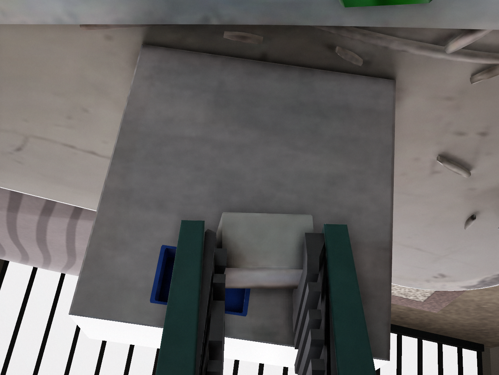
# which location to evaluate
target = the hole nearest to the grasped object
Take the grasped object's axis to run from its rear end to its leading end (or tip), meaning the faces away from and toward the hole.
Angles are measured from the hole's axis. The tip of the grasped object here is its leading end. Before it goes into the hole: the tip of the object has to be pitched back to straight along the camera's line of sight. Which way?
Away from the lens
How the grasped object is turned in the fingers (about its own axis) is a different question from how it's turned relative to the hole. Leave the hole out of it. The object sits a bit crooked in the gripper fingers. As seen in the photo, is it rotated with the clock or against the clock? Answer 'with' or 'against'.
against
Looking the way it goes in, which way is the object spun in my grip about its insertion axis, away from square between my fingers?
Counterclockwise
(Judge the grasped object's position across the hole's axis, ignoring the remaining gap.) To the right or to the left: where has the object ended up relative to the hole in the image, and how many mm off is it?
To the right, 11.8 mm
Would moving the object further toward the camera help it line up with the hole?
No
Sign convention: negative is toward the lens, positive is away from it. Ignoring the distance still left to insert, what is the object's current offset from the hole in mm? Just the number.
-2.0
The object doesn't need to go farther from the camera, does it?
Yes, it does.
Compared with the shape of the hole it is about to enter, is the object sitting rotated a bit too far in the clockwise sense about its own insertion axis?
No
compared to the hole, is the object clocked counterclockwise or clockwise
counterclockwise
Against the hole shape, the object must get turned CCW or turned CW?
CW
